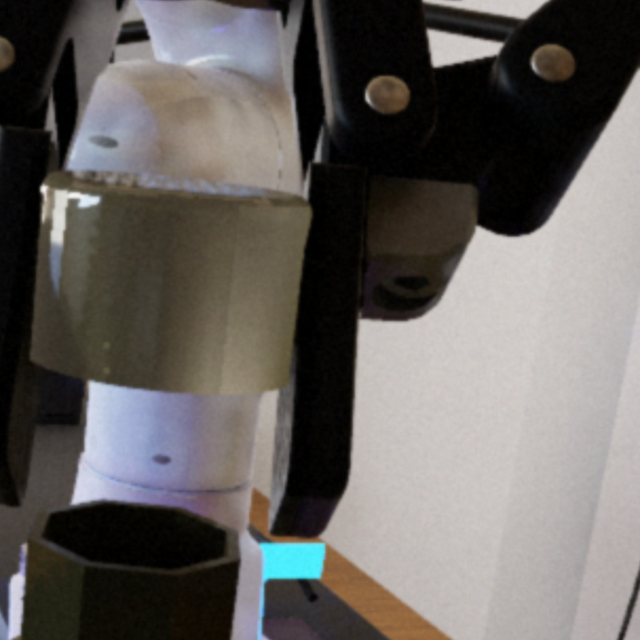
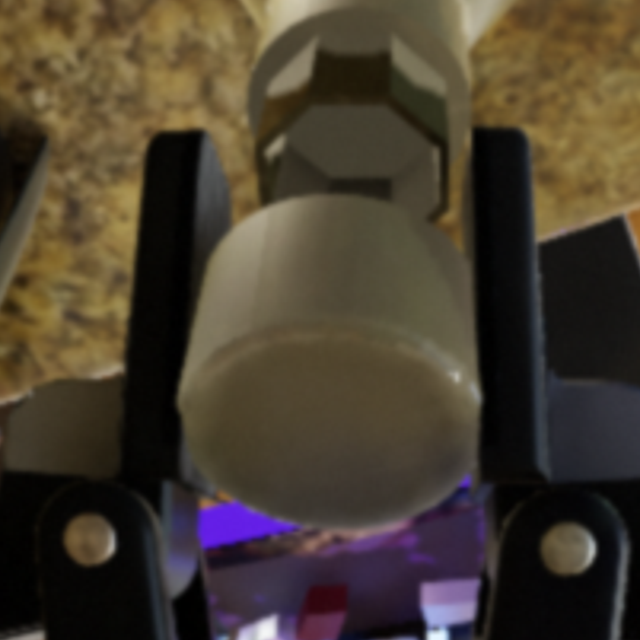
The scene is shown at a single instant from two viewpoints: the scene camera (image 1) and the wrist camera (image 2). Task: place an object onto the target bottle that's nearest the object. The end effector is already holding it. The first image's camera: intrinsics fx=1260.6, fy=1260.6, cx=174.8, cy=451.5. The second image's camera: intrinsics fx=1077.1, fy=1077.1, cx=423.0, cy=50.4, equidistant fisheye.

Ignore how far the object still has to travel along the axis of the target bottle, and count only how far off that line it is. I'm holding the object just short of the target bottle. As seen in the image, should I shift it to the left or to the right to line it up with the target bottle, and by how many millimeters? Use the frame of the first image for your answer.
To the left, 0.8 mm
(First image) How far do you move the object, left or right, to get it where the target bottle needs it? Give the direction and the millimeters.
0.8 mm left
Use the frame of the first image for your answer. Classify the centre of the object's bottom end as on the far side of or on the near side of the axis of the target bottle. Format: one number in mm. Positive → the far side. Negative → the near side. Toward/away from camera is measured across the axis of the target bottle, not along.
5.0
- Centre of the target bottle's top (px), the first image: (136, 534)
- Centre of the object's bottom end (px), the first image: (160, 362)
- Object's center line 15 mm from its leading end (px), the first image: (174, 228)
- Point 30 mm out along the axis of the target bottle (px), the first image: (162, 270)
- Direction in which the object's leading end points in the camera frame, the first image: [-0.10, 0.96, 0.26]
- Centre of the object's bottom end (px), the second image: (340, 310)
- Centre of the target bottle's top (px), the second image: (352, 179)
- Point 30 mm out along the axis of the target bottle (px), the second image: (338, 341)
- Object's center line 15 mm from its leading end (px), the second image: (332, 405)
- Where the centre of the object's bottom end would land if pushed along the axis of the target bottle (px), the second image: (348, 213)
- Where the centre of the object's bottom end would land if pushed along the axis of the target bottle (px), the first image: (145, 521)
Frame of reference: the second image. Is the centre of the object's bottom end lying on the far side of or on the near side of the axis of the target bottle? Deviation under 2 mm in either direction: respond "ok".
Far side
